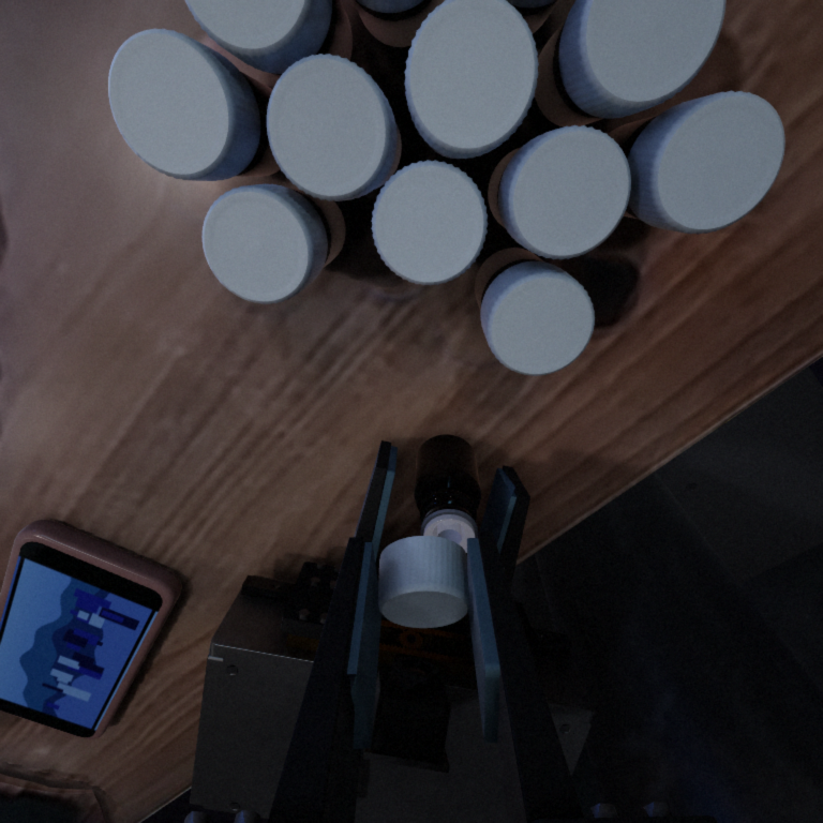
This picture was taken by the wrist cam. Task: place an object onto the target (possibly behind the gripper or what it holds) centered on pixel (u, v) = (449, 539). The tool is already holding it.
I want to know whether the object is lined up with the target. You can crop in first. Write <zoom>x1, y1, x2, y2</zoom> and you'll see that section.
<zoom>340, 490, 500, 650</zoom>
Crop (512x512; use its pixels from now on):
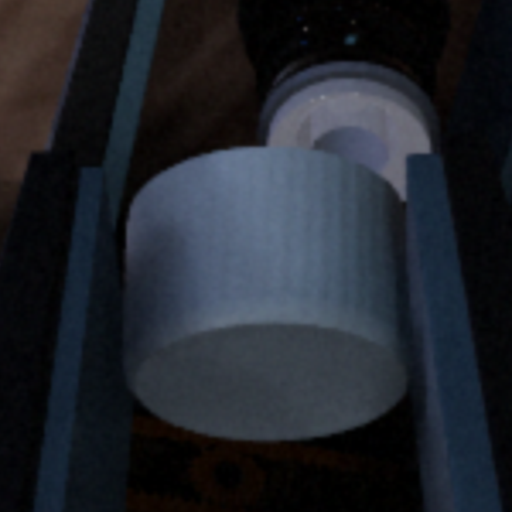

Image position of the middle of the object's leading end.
[266, 221]

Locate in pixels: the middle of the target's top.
[349, 157]

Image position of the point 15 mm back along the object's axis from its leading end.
[270, 374]

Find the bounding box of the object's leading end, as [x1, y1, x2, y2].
[127, 145, 406, 288]

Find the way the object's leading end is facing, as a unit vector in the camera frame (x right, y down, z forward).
[0.00, -0.68, 0.73]

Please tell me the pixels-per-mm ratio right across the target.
9.7

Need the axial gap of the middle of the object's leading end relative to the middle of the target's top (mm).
9.1 mm

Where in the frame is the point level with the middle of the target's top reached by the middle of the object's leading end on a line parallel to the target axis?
[268, 155]

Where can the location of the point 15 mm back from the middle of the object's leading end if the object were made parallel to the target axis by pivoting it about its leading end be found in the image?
[263, 348]

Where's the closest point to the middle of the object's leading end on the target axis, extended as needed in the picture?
[352, 223]

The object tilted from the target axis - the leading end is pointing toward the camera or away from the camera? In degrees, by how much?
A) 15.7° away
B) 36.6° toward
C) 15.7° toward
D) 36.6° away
C

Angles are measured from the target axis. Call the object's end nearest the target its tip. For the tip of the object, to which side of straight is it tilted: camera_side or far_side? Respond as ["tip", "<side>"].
["tip", "camera_side"]
